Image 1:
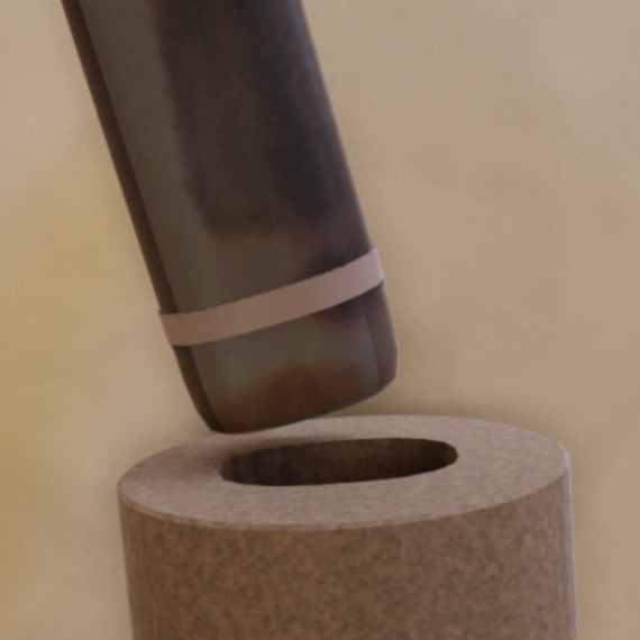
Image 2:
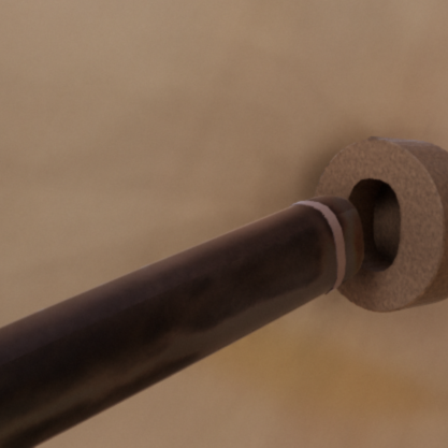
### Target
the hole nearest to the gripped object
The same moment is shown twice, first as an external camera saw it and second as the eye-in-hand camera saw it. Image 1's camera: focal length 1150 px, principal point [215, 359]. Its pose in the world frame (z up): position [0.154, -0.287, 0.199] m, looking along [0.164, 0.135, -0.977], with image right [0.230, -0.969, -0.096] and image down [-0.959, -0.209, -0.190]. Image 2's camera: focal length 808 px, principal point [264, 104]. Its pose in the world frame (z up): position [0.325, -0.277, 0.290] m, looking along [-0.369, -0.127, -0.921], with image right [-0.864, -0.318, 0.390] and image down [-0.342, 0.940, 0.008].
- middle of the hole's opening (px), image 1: [337, 460]
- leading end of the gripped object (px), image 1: [303, 400]
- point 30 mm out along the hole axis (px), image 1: [320, 243]
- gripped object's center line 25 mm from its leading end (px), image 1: [253, 236]
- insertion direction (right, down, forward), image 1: [0.09, 0.99, 0.14]
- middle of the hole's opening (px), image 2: [372, 224]
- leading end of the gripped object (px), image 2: [341, 233]
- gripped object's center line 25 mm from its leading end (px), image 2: [297, 254]
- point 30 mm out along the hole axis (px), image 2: [313, 229]
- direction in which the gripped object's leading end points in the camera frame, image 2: [0.65, -0.16, 0.74]
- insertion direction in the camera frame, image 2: [0.74, 0.05, 0.67]
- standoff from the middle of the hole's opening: 7 mm
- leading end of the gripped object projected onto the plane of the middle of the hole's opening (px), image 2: [354, 232]
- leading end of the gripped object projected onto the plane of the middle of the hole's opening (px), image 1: [307, 449]
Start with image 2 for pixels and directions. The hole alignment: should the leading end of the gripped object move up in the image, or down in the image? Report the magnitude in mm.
2 mm up
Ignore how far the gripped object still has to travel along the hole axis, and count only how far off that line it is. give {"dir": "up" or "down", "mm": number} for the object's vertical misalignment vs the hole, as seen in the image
{"dir": "down", "mm": 2}
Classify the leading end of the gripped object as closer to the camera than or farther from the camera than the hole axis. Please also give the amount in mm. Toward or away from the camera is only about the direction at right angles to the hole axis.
9 mm farther
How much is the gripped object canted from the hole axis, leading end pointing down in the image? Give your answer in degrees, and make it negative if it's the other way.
-12.8
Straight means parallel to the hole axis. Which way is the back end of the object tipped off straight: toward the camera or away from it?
The back end is tipped toward the camera.
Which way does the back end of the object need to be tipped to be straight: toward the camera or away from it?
The back end needs to be tipped away from the camera.
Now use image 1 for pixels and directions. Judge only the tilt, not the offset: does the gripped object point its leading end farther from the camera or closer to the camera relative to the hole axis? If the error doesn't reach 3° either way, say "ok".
farther
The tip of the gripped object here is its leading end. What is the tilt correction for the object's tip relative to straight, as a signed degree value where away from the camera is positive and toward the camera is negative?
-6.7°
